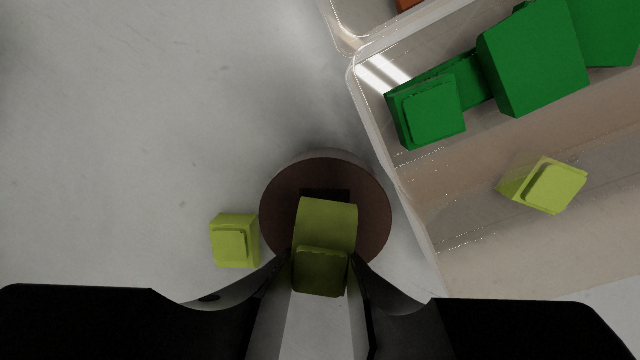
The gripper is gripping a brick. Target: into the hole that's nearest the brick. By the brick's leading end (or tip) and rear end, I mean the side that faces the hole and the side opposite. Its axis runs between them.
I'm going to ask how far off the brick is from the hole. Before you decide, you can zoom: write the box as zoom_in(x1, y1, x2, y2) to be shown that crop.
zoom_in(240, 180, 390, 330)
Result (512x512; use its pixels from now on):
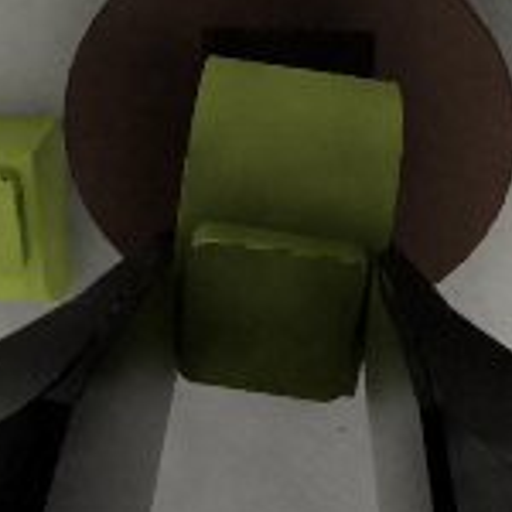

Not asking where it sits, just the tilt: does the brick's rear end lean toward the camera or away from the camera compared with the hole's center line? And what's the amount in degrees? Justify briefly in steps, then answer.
Leading end at (283, 194)
20 mm back along its center line: (277, 264)
If it were straight, that would be at (275, 266)
The difference has a component of 2.6 px toward the camera
At about 5.5 px/mm, that's 2.6 / 5.5 = 0.5 mm
Its rear end leans asin(0.5 / 20) = 1° that way, so its leading end points away from the camera
So: 1° toward

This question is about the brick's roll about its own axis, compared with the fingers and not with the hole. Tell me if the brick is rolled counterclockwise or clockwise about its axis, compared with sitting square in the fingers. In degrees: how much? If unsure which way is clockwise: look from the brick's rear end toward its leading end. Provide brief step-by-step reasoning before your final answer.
Across its leading end, its midline runs from (192, 180) to (373, 207)
Square in the fingers, that would run from (192, 192) to (375, 196)
So it's rolled about 8° clockwise
So: 8° clockwise

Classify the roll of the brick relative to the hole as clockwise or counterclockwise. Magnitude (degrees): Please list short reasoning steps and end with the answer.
Across its leading end, its midline runs from (192, 180) to (373, 207)
Matched to the hole, that would run from (192, 191) to (374, 197)
So it's rolled about 7° clockwise
So: 7° clockwise

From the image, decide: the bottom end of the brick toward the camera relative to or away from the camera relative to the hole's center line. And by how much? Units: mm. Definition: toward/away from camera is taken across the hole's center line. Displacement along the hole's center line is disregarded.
0.8 mm toward

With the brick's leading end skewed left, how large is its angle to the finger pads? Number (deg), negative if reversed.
0

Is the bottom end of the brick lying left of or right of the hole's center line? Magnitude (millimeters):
0.2 mm right
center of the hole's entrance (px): (286, 144)
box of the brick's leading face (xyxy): [178, 54, 399, 320]
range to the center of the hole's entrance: 16.6 cm
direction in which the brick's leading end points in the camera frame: [0.05, -0.31, 0.95]
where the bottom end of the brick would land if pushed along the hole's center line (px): (288, 141)
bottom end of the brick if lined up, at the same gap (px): (281, 197)
